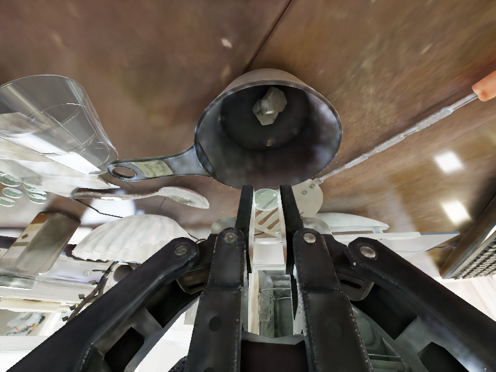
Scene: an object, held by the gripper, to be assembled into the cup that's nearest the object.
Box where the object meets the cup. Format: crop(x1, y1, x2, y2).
crop(80, 0, 340, 260)
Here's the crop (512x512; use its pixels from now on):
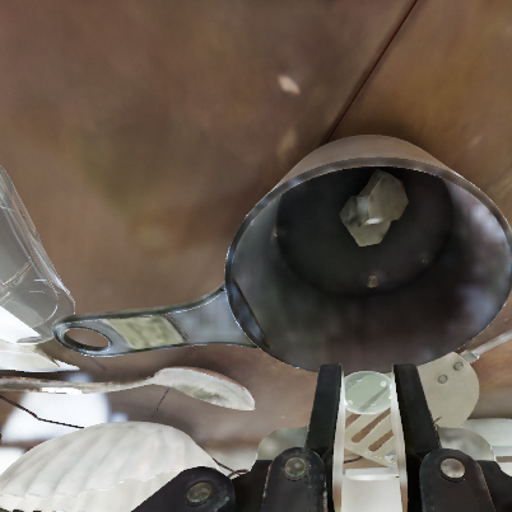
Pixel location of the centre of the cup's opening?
(365, 302)
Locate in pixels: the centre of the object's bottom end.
(366, 383)
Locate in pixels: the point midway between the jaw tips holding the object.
(366, 387)
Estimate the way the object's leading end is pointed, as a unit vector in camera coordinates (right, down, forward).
[0.04, -0.81, 0.58]
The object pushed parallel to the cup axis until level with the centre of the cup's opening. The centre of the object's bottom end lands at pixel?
(365, 336)
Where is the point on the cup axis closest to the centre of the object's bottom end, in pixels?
(366, 352)
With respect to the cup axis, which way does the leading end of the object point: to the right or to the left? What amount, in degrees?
left, 0.6 degrees
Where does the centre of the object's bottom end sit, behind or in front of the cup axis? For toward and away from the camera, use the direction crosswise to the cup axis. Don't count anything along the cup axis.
behind
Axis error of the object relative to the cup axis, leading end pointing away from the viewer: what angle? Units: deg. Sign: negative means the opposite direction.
-1.0
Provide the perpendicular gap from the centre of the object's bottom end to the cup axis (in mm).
15.9 mm
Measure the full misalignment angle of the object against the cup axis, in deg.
1.2 degrees
